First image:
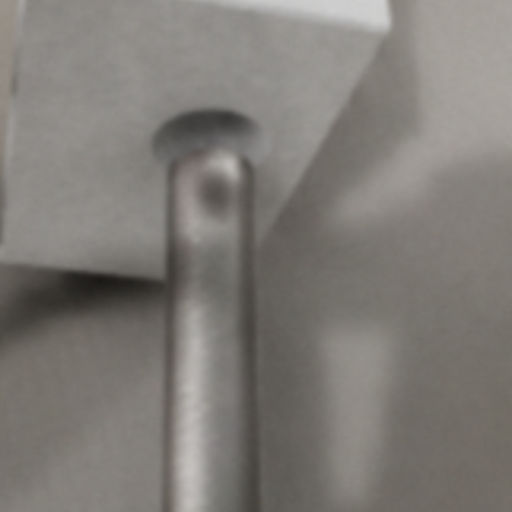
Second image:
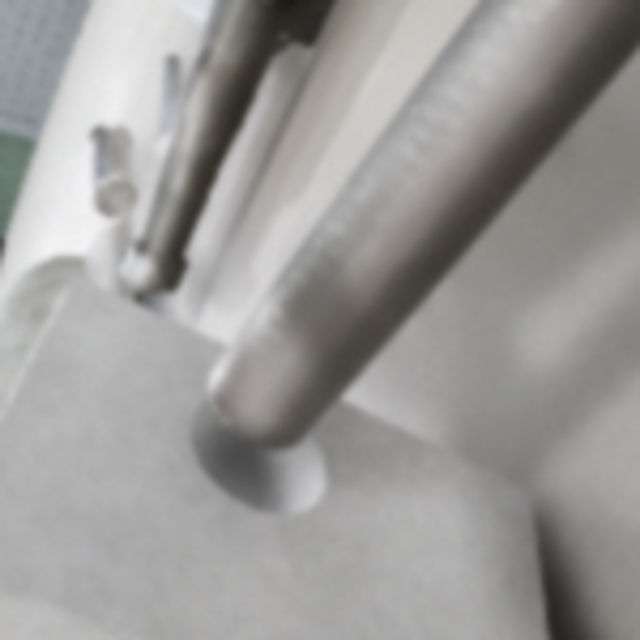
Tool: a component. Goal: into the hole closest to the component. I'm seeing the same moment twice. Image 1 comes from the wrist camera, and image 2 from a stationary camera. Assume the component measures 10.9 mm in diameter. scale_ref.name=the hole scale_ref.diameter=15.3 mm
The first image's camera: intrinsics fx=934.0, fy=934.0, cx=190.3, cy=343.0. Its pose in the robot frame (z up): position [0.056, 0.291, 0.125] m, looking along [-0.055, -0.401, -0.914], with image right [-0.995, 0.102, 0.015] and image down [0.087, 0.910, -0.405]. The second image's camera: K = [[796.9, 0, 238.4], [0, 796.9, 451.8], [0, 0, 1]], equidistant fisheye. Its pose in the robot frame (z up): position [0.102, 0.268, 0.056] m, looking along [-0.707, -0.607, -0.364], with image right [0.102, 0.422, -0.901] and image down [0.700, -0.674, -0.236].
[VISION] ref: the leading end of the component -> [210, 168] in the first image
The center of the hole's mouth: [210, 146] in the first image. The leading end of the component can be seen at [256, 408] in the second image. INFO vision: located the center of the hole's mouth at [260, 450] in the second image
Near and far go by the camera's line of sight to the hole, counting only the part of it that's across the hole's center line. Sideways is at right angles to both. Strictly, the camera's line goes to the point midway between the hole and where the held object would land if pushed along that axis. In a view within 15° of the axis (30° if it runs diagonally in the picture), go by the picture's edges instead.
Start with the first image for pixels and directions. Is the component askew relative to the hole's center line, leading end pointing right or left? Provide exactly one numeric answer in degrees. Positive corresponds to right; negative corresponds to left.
0

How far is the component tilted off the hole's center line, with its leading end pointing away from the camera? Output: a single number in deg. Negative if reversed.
-3

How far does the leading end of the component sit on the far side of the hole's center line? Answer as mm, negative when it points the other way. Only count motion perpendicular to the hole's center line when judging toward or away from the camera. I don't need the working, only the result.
-3.2

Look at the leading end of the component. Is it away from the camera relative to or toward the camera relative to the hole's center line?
Toward
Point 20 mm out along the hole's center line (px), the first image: [211, 283]
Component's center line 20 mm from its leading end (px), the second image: [375, 256]
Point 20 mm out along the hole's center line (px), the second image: [363, 312]
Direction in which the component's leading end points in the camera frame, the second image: [-0.47, 0.59, 0.66]
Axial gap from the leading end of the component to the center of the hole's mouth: 5.6 mm
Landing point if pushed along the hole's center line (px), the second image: [231, 443]
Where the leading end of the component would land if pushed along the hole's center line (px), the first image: [210, 131]

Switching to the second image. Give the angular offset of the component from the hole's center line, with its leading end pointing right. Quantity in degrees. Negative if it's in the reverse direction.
-2

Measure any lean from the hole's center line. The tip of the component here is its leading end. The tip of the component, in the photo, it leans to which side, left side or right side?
left
